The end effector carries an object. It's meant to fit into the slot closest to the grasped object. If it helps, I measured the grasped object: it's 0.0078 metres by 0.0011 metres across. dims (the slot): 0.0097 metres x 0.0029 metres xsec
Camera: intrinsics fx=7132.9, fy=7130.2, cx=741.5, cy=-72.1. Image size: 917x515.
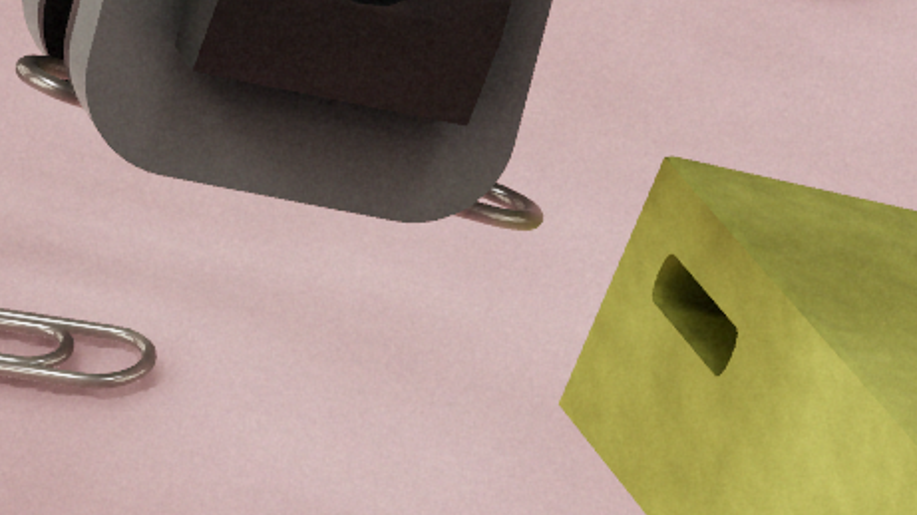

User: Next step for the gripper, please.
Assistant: Tilt the object's tail end 3.3° toward the bottom of the picture and 12.5° to the near side, pivoting on its leading end. Twist it 8.5° clockwise, as seen from its tail end. Move the object 3 mm toward the bottom of the picture and 1 mm to the near side. Then push it straight in.
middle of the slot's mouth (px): (694, 314)
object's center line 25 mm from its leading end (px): (82, 87)
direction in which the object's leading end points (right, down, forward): [0.91, 0.27, 0.30]
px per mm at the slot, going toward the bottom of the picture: 19.4
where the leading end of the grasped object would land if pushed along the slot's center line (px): (694, 249)
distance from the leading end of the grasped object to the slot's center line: 4 mm
